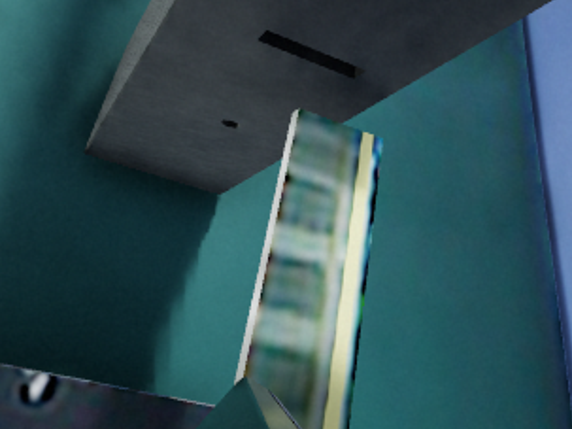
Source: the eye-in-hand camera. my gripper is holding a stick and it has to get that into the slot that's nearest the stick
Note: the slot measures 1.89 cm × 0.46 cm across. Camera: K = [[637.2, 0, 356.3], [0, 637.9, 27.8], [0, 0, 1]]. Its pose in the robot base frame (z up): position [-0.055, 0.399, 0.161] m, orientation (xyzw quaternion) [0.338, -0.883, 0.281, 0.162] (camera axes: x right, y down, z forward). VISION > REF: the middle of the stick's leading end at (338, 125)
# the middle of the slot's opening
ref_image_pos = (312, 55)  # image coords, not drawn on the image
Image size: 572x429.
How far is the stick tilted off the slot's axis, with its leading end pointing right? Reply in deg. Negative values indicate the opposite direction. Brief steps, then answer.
Leading end at (338, 125)
30 mm back along its center line: (310, 306)
If it were straight, that would be at (304, 307)
The difference has a component of 5.3 px right
At about 6.61 px/mm, that's 5.3 / 6.61 = 0.8 mm
Its rear end leans asin(0.8 / 30) = 2° that way, so its leading end points left
So: -2

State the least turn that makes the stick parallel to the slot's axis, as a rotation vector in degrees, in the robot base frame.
[-3, -2, 0]

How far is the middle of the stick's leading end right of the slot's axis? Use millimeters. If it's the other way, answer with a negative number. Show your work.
Leading end at (338, 125), slot at (312, 55)
Gap along the axis ≈ 8.3 mm
Pushed straight in, it lands at (346, 83)
Its miss has a component of 39.5 px right
Scale that way ≈ 5.64 px/mm
Offset = 39.5 / 5.64 = 7.0 mm
So: 7.0

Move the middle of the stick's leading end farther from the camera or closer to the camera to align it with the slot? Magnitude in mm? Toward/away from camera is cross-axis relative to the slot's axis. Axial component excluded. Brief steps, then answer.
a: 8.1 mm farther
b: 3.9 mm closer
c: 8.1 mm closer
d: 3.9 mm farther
Leading end at (338, 125), slot at (312, 55)
Gap along the axis ≈ 8.3 mm
Pushed straight in, it lands at (346, 83)
Its miss has a component of 20.7 px farther from the camera
Scale that way ≈ 2.54 px/mm
Offset = 20.7 / 2.54 = 8.1 mm
So: c

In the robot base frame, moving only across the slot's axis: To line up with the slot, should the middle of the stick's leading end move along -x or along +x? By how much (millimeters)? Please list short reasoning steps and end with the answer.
Move right ≈ -7.0 mm, along [-0.85, -0.39, 0.37]
Move farther from the camera ≈ -8.2 mm, along [-0.33, -0.15, -0.93]
x: -7.0 × -0.85 + -8.2 × -0.33 = 8.7 mm
So: 8.7 mm +x

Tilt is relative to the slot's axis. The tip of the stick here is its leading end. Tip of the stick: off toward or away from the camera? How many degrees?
Away, 3°

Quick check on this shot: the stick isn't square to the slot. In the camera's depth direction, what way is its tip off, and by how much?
Away from the camera, 3°

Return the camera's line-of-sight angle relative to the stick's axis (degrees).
65

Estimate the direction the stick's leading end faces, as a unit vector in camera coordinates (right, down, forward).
[0.13, -0.82, 0.56]
